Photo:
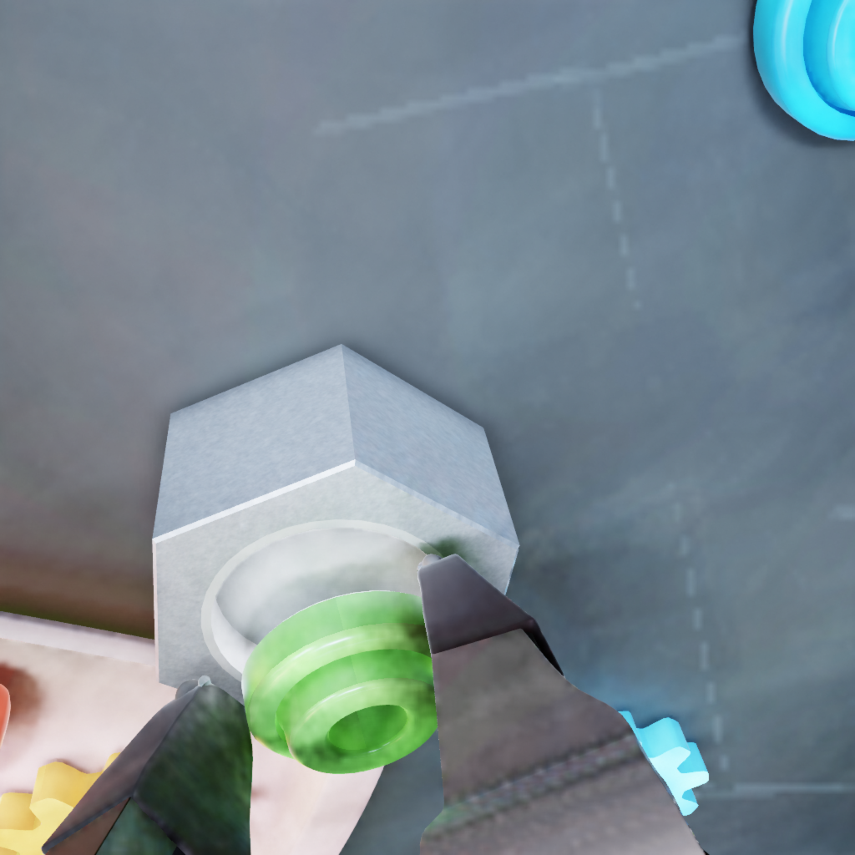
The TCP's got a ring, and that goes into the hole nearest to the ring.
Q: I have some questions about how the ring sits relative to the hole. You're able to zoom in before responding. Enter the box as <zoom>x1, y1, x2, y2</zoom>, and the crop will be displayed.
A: <zoom>110, 435, 530, 855</zoom>
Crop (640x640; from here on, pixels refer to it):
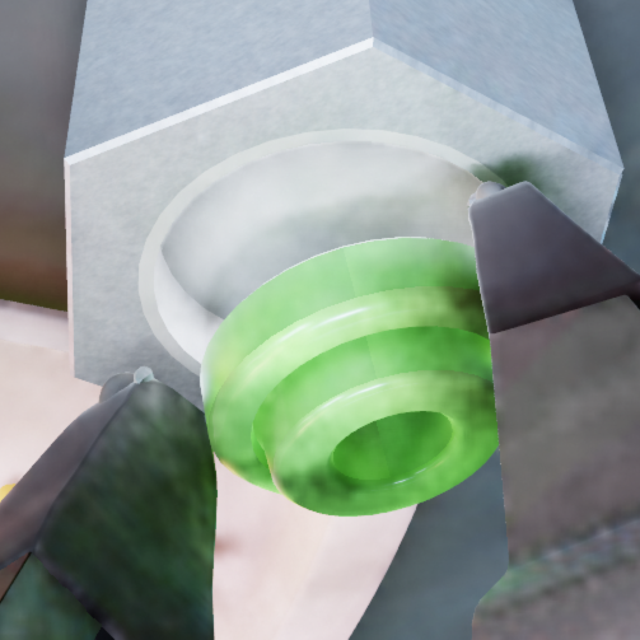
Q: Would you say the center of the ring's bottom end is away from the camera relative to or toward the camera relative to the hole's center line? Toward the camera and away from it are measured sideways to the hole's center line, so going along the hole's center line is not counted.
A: Away
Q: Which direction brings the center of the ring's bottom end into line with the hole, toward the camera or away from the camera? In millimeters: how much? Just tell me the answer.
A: Toward, 4.0 mm
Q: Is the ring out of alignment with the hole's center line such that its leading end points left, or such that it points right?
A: Left
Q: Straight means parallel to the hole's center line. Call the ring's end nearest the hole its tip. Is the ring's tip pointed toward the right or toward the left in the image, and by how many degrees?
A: Toward the left, 8.4°
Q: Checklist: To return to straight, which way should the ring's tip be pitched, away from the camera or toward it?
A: The tip should be pitched 5.3° away from the camera.
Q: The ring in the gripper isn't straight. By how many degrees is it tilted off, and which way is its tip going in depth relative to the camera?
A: 5.3°, tip toward the camera
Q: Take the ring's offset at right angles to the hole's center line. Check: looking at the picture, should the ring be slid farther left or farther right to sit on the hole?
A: Farther left
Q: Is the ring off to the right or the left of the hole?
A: It's off to the right.
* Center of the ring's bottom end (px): [364, 340]
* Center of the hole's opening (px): [340, 278]
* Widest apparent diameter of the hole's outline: 371 px
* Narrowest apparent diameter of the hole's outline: 252 px
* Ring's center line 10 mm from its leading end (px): [387, 425]
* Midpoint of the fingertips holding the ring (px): [341, 320]
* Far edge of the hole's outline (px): [350, 395]
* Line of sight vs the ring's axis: 56.7 degrees
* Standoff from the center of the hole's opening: 5.1 mm
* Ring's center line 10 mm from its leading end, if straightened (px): [371, 422]
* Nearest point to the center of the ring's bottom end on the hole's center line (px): [343, 317]
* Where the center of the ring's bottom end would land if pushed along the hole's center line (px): [361, 302]
